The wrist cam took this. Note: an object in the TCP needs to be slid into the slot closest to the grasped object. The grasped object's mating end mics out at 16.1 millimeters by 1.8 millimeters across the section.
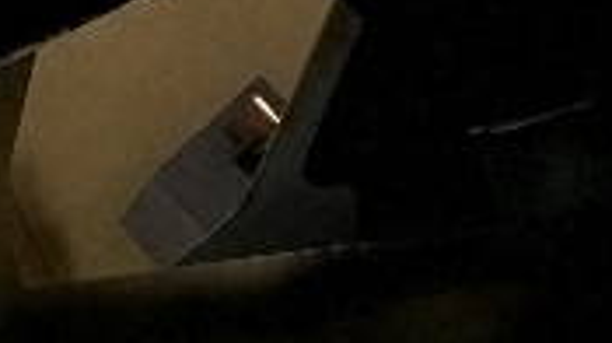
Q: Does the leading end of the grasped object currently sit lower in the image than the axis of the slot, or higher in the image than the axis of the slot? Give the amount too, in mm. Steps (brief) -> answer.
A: Leading end at [257, 164], slot at [285, 190]
Gap along the axis ≈ 1.7 mm
Pushed straight in, it lands at [255, 166]
Its miss has a component of 23.3 px toward the top of the picture
Scale that way ≈ 6.42 px/mm
Offset = 23.3 / 6.42 = 3.6 mm
Answer: Higher, 3.6 mm

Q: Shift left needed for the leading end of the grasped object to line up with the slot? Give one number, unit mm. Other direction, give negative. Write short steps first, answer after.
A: Leading end at [257, 164], slot at [285, 190]
Gap along the axis ≈ 1.7 mm
Pushed straight in, it lands at [255, 166]
Its miss has a component of 30.1 px left
Scale that way ≈ 6.39 px/mm
Offset = 30.1 / 6.39 = 4.7 mm
Answer: -4.7

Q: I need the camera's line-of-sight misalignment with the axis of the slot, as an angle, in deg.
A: 14 degrees

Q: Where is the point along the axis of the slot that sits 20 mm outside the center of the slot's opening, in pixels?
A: [311, 169]

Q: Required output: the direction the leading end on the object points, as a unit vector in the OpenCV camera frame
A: [-0.12, 0.18, 0.98]

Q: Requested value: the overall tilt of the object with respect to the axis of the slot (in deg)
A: 2 degrees
